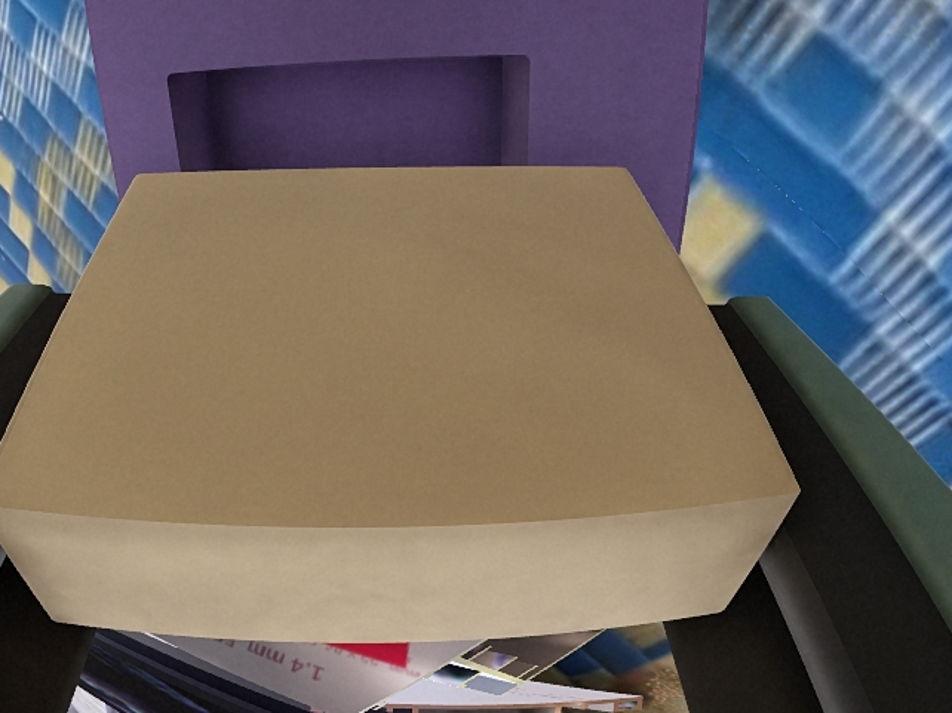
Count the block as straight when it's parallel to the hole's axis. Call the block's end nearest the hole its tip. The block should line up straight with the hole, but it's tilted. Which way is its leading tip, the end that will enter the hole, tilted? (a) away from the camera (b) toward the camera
b
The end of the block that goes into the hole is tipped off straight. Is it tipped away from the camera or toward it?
toward
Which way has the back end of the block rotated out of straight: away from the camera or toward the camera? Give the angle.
Away from the camera, 6°
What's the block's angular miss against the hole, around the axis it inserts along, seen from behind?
2 degrees clockwise
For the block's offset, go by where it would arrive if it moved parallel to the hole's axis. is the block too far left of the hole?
no
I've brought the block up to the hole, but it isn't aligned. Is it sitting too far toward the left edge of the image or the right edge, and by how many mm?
The right edge, 4 mm
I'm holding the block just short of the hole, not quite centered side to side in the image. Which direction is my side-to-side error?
Rightward.
